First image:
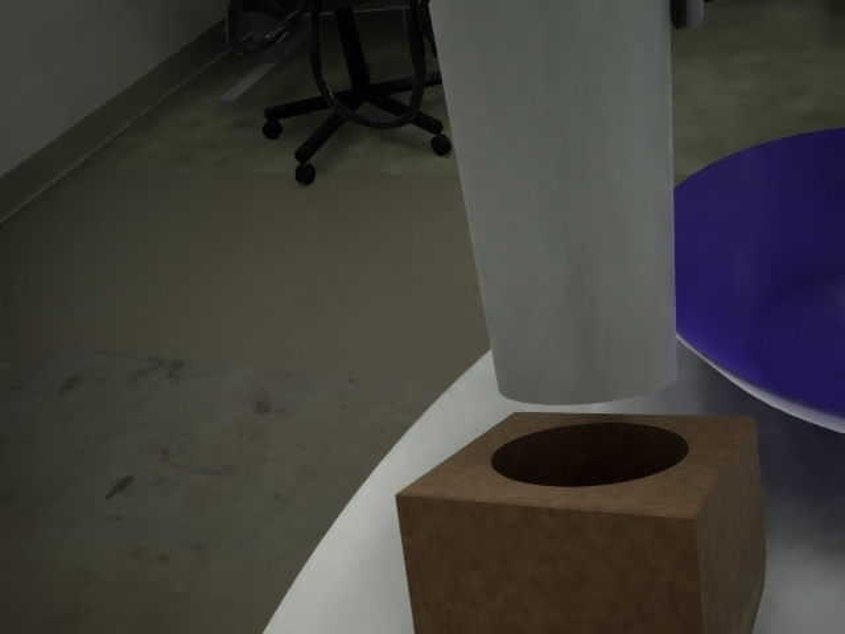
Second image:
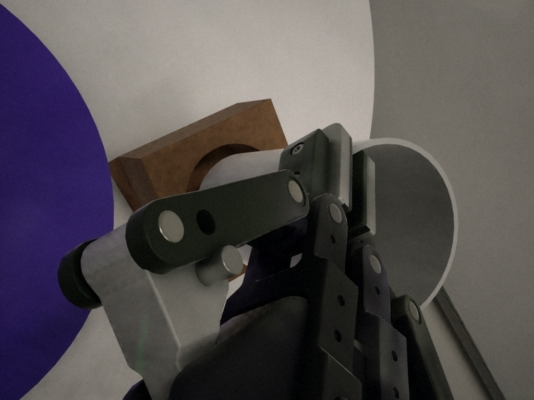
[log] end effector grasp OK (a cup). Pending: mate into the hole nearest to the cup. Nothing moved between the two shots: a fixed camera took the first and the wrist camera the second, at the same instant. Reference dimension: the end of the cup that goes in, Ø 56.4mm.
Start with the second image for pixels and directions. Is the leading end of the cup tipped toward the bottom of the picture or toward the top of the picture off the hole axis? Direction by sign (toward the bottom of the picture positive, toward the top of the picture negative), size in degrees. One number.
0
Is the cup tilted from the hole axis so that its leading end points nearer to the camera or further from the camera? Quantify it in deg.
0°
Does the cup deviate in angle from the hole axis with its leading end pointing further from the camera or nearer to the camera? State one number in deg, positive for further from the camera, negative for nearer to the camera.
0
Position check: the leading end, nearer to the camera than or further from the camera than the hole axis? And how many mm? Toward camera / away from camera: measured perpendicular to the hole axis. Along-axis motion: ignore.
Nearer, 4 mm
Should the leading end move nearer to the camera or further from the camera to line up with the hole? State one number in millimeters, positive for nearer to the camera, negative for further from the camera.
-4
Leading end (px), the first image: [585, 381]
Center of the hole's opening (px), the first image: [587, 451]
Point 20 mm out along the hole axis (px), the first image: [580, 385]
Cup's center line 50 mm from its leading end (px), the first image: [568, 212]
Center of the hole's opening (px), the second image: [236, 196]
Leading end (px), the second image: [244, 203]
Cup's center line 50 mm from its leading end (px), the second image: [293, 215]
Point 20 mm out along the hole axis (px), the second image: [252, 199]
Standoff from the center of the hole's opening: 20 mm
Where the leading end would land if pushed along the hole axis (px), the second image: [228, 200]
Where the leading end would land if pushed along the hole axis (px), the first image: [592, 446]
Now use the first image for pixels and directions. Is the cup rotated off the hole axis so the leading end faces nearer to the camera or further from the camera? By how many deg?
0°
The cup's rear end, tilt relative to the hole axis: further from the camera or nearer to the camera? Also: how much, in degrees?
0°
